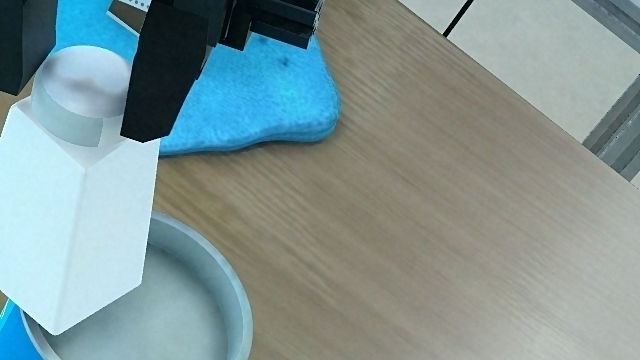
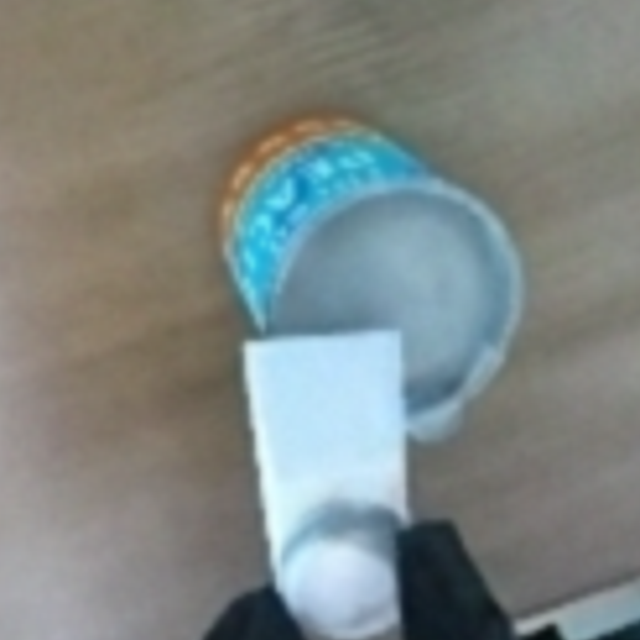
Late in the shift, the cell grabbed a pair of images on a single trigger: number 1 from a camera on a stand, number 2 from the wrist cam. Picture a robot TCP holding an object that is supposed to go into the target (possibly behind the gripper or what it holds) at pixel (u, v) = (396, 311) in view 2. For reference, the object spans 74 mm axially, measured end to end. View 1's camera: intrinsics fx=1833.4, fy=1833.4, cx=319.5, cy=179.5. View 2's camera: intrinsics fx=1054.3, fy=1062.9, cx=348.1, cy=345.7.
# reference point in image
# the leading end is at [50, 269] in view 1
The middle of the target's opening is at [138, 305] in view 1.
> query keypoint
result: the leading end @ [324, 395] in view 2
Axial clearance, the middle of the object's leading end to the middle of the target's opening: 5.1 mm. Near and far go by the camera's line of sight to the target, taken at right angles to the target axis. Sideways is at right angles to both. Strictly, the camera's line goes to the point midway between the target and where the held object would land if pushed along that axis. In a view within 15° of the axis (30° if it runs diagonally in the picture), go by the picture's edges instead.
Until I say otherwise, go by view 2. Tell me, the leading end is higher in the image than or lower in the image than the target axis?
lower

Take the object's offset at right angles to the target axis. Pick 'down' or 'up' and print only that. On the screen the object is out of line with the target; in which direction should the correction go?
up

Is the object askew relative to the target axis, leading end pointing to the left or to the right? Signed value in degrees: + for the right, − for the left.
9

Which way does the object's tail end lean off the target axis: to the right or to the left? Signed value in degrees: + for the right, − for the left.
-9

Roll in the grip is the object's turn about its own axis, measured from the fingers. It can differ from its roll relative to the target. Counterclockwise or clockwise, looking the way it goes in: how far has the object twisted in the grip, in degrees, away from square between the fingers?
clockwise, 25 degrees

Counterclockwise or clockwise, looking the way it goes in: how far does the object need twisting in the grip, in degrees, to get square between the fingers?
counterclockwise, 25 degrees

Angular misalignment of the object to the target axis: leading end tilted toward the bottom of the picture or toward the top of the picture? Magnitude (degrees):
up, 2°

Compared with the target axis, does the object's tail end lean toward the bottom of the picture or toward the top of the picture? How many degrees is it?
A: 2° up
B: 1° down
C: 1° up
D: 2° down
D

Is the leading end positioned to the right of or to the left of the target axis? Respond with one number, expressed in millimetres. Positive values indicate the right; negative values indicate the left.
-19.7

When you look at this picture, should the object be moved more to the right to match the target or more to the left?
right
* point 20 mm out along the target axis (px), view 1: [163, 265]
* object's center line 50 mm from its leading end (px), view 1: [82, 140]
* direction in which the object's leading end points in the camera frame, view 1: [-0.26, 0.67, 0.69]
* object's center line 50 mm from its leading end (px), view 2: [343, 513]
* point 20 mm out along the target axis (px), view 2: [422, 343]
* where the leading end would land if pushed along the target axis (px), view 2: [320, 386]
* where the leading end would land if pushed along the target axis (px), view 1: [44, 279]
